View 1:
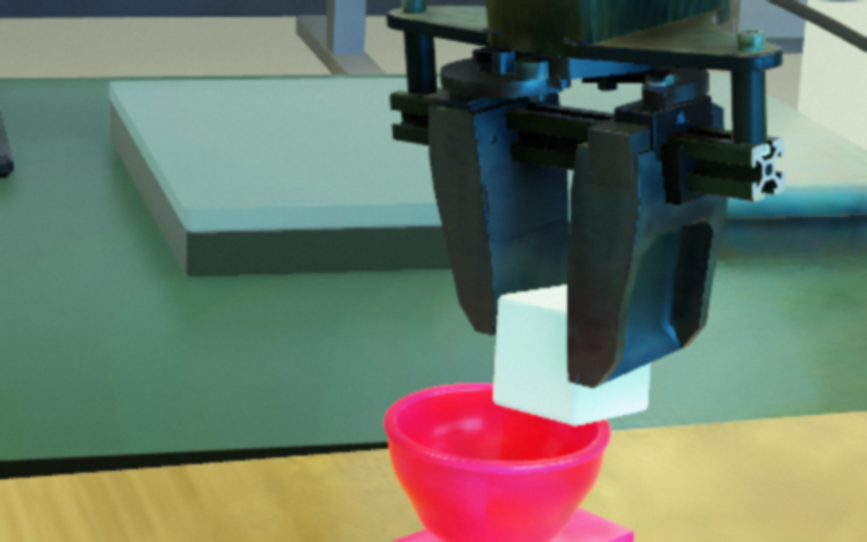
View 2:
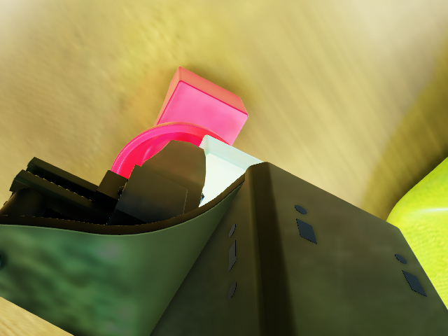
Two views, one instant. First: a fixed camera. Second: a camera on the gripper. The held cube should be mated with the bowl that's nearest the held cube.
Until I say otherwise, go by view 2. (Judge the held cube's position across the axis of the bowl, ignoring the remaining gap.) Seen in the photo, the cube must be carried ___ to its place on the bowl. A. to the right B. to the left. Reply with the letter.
B
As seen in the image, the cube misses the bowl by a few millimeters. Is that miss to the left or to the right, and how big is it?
To the right, 14.3 mm
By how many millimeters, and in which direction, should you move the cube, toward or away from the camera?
4.4 mm away from the camera
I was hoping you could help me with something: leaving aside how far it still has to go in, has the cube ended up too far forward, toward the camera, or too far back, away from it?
forward
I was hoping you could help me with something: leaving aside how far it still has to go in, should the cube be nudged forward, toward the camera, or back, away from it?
back
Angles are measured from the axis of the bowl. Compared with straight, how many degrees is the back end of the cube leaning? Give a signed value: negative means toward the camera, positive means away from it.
-7°
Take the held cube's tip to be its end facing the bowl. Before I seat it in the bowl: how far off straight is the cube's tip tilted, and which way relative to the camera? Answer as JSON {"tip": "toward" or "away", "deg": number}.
{"tip": "away", "deg": 7}
